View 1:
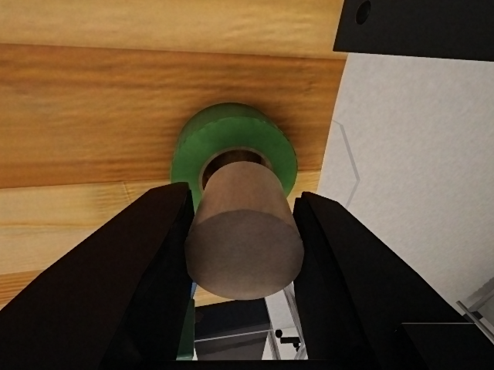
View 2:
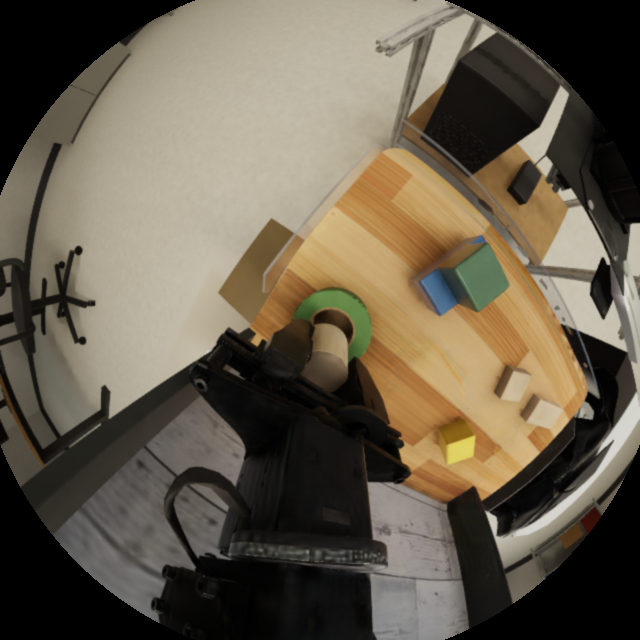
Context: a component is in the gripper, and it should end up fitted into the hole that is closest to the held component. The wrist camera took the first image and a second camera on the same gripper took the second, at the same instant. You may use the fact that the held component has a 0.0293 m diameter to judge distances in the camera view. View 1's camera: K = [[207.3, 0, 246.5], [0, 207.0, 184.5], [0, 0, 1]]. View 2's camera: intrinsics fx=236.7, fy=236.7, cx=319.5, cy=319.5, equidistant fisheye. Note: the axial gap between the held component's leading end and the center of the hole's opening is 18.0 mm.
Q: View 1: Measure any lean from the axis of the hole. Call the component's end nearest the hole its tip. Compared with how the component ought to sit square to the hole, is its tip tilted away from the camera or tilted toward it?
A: Away from the camera
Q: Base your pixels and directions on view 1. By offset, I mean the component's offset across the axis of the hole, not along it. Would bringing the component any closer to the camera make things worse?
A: Yes
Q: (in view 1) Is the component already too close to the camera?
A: Yes
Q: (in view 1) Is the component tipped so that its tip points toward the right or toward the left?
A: Its tip points toward the right.
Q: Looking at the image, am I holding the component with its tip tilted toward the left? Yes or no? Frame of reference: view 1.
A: No
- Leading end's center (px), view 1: (244, 198)
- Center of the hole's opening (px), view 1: (237, 181)
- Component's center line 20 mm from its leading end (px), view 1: (243, 233)
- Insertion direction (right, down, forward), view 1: [-0.19, -0.56, 0.81]
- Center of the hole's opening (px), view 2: (330, 331)
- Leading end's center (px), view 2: (324, 343)
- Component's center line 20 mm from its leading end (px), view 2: (321, 362)
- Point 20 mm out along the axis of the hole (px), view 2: (327, 339)
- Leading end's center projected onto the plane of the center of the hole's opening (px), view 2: (327, 335)
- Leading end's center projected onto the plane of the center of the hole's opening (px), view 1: (236, 173)
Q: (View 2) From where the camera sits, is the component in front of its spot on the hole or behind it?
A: behind
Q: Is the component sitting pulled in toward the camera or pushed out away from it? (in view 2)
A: Pushed out away from the camera, 4.0 mm.
